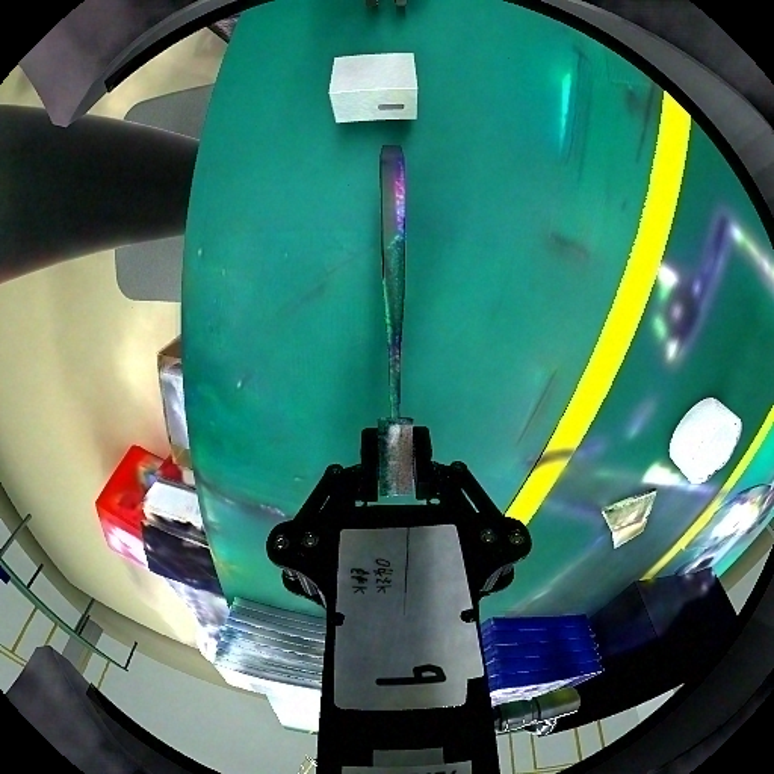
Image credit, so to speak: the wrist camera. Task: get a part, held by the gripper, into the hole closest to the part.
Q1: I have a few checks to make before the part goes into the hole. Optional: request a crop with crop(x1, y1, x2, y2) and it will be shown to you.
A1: crop(300, 50, 460, 210)
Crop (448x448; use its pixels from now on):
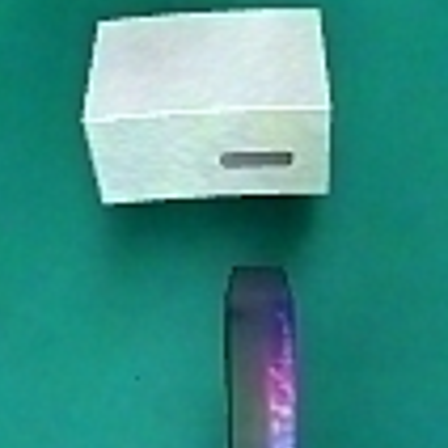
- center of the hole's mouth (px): (256, 159)
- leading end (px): (258, 268)
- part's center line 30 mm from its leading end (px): (261, 400)
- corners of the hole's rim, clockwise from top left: (219, 153), (293, 151), (293, 166), (220, 168)
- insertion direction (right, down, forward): [-0.01, -1.00, 0.06]
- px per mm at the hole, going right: 4.8
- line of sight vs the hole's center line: 39 degrees
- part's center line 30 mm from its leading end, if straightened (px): (261, 385)

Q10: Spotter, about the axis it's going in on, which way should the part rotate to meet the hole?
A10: Counterclockwise

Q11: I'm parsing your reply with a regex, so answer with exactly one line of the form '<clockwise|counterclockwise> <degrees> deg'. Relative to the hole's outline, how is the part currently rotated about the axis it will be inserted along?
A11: clockwise 9 deg

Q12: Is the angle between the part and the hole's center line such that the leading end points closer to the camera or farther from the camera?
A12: closer
